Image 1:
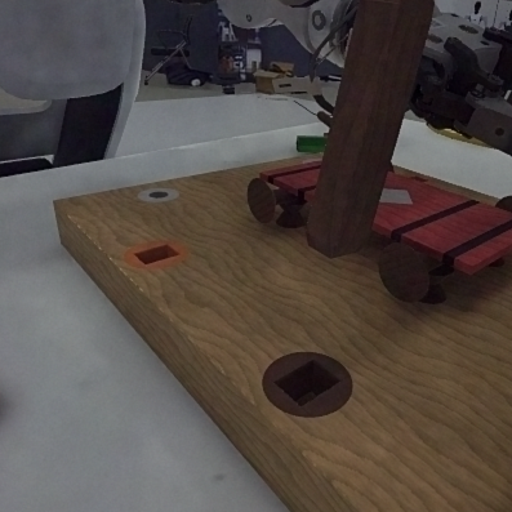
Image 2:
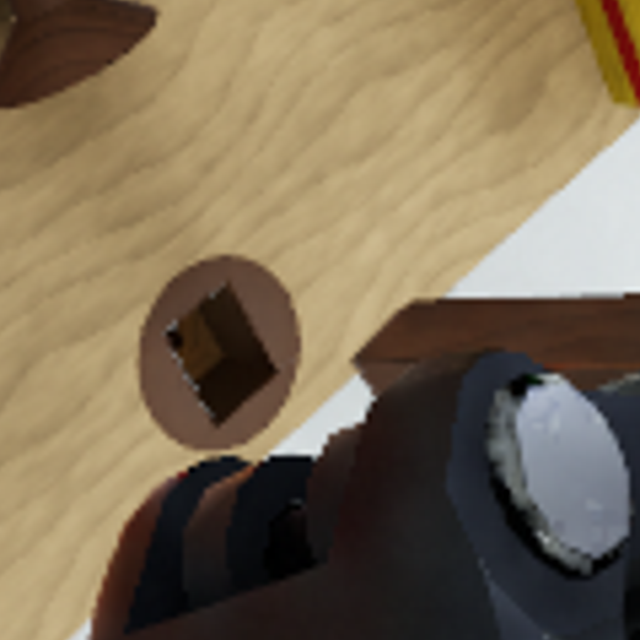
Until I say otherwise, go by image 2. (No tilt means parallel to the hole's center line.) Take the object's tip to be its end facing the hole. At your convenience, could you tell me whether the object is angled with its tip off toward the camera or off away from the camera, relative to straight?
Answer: Away
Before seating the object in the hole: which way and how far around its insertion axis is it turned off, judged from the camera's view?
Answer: counterclockwise 4°
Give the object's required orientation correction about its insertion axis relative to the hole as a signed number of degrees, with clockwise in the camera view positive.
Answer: 4°
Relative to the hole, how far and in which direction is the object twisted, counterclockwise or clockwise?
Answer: It's twisted 4° counterclockwise.
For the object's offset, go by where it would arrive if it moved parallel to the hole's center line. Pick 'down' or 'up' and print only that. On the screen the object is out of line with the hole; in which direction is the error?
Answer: up
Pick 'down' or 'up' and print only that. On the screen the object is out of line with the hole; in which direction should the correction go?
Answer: down
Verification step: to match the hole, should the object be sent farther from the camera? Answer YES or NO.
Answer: YES
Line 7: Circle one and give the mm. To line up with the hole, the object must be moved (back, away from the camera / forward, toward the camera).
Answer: Back, away from the camera, 5.3 mm
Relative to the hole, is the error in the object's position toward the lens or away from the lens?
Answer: Toward the lens
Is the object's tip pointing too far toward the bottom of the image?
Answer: Yes
